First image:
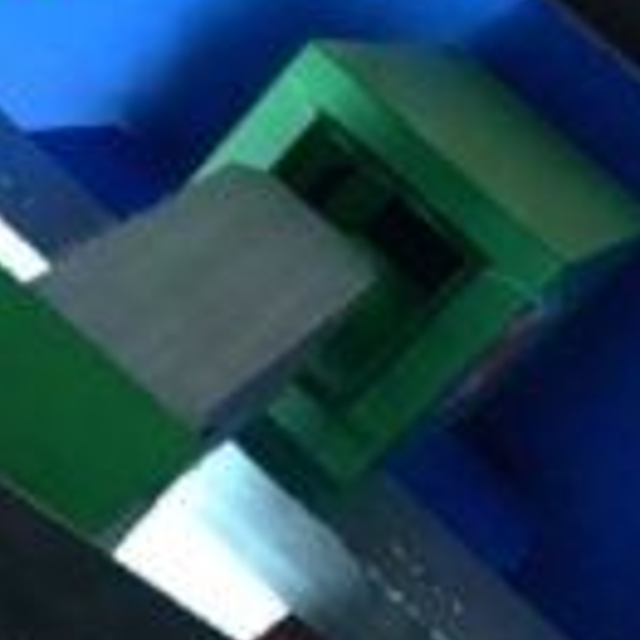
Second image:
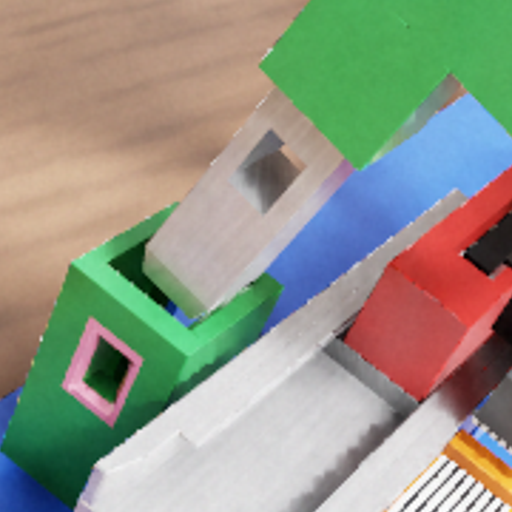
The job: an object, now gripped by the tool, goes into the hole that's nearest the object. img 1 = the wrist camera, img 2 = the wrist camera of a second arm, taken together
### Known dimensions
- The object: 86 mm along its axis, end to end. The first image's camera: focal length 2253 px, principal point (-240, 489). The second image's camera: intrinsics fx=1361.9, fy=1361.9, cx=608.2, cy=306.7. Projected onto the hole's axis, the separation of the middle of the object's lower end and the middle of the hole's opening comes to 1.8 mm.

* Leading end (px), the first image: (279, 266)
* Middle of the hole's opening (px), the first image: (329, 267)
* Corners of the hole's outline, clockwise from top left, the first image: (323, 117), (483, 260), (336, 413), (186, 273)
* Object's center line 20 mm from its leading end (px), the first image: (176, 337)
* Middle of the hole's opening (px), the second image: (182, 274)
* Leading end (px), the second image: (186, 282)
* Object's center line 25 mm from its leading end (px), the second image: (265, 189)
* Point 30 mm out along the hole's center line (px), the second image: (243, 141)
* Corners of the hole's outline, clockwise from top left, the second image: (110, 263), (176, 223), (251, 284), (189, 327)
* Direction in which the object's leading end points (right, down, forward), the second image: [-0.64, 0.55, 0.53]
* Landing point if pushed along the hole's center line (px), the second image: (182, 289)
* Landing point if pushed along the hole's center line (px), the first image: (285, 264)
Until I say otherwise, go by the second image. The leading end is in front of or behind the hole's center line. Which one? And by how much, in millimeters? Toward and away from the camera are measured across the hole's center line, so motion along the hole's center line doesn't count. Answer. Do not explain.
3 mm in front
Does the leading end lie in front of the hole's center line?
Yes
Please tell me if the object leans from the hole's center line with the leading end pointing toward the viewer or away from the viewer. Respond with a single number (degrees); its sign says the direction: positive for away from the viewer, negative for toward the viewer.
1
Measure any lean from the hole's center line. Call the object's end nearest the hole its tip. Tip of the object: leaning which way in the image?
Left
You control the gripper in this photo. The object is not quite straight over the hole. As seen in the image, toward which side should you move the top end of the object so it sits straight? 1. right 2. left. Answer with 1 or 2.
2
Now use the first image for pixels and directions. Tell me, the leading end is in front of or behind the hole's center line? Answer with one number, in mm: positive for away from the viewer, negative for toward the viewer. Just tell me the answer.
3
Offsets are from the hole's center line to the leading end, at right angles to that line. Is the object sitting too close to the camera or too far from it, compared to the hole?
Too far
